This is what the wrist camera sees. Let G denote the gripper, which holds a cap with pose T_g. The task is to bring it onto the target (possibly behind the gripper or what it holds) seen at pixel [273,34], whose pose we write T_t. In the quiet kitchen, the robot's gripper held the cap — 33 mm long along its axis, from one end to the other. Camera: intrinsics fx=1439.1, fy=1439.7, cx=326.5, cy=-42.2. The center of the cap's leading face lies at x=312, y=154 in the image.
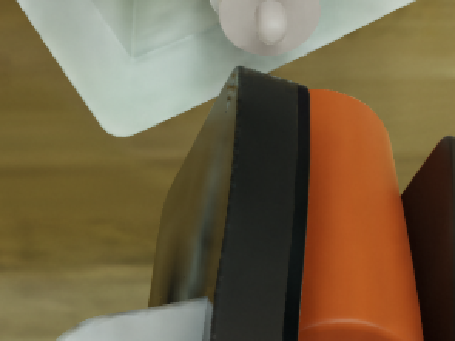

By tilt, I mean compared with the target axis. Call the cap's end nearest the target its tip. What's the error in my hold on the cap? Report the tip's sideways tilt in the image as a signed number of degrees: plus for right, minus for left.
2.4°
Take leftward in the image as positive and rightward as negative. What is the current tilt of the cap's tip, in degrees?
-2.4°
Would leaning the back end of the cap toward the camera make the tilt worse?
No
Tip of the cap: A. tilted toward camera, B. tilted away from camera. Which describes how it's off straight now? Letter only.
A
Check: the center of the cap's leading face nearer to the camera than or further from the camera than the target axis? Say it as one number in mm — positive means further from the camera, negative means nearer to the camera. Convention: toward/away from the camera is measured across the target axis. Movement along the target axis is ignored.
3.0
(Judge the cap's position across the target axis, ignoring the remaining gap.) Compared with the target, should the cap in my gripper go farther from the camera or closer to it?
It should go closer to the camera.
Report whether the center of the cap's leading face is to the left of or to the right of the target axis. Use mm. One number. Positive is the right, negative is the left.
2.0
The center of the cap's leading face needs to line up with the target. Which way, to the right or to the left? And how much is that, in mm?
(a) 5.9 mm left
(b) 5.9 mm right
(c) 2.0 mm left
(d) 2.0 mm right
c
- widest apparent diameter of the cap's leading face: 158 px
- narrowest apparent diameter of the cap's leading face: 129 px
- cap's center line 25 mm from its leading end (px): x=330, y=325
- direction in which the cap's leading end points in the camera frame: [-0.07, -0.46, 0.88]
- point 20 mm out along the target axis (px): x=285, y=115
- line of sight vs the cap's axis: 35.4 deg
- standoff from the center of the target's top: 23.6 mm
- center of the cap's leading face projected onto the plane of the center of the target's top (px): x=293, y=54
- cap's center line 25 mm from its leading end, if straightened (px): x=339, y=299
